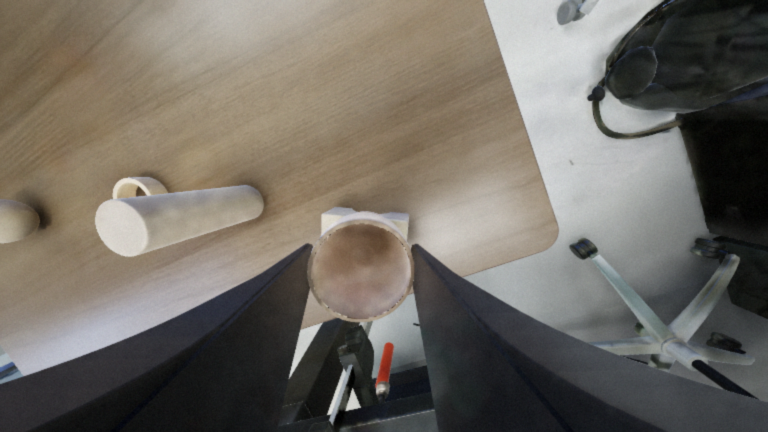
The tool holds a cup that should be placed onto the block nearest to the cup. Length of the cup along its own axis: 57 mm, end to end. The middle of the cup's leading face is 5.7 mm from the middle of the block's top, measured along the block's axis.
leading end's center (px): (365, 241)
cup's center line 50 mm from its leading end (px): (362, 266)
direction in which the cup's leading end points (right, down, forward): [-0.05, -0.12, 0.99]
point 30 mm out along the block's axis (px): (351, 253)
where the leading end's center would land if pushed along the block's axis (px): (366, 238)
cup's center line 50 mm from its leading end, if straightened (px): (342, 275)
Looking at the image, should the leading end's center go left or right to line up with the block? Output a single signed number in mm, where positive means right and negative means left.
-2.9
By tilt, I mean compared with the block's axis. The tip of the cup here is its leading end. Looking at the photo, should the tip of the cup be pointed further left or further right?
It should be pointed further right.
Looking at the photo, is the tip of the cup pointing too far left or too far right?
It's pointing too far left.
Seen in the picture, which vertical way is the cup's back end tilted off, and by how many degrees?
Up, 5.0°
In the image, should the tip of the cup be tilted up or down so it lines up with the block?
up
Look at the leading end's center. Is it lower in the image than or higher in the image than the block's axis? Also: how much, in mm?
lower, 0.8 mm
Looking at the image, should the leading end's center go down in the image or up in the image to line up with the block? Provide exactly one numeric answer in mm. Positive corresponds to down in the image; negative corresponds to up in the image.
-0.8
